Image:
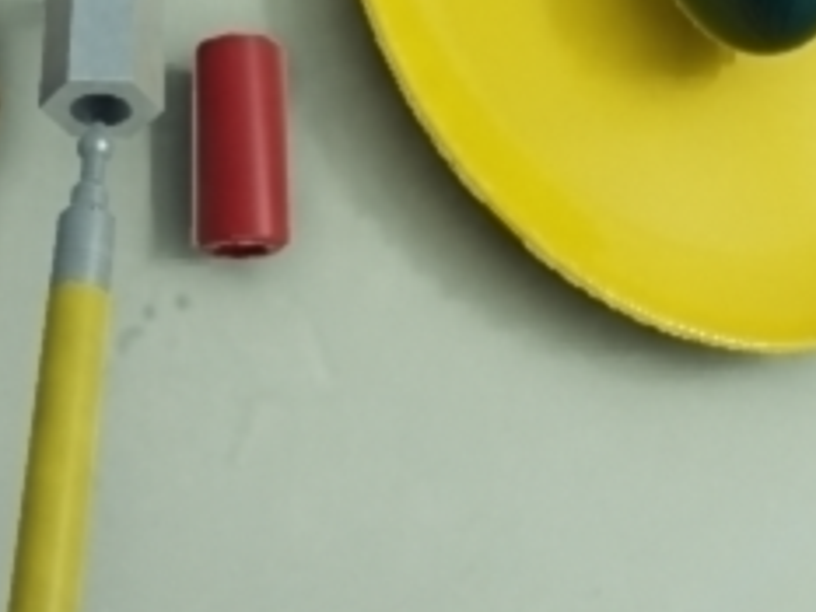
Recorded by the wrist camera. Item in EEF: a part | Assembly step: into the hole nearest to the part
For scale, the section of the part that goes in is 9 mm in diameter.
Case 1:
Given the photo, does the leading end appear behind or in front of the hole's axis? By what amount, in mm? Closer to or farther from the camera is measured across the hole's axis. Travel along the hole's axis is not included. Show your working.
Leading end at (98, 124), hole at (100, 110)
Gap along the axis ≈ 6.2 mm
Pushed straight in, it lands at (99, 91)
Its miss has a component of 18.7 px toward the viewer
Scale that way ≈ 3.26 px/mm
Offset = 18.7 / 3.26 = 5.7 mm
Final answer: In front, 5.7 mm
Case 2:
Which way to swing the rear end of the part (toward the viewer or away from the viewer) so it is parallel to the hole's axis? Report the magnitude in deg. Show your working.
If it were straight, the part would be seen about 59° from end-on
It's seen about 58° from end-on
Its rear end leans 59 - 58 = 1° toward the viewer, so its leading end points away from the viewer
Final answer: Away, 1 degree
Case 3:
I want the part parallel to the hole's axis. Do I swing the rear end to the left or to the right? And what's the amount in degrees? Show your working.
Leading end at (98, 124)
50 mm back along its center line: (64, 422)
If it were straight, that would be at (85, 426)
The difference has a component of 21.4 px to the left
At about 7.19 px/mm, that's 21.4 / 7.19 = 3.0 mm
Its rear end leans asin(3.0 / 50) = 3° that way, so its leading end points to the right
Final answer: Right, 3 degrees
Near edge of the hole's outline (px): (101, 93)
